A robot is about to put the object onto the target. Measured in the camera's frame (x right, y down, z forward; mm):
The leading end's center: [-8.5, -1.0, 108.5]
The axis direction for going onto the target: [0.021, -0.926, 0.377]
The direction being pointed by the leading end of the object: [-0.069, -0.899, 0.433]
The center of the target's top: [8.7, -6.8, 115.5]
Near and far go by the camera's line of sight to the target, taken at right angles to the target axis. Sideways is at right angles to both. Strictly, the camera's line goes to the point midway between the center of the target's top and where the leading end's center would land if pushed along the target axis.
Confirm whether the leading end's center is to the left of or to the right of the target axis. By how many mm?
17 mm left
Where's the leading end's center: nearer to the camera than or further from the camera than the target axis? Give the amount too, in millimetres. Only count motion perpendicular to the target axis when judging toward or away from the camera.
4 mm nearer
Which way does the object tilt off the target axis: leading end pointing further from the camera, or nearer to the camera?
Further
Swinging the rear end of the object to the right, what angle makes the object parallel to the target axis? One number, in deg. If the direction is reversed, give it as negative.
-5.1
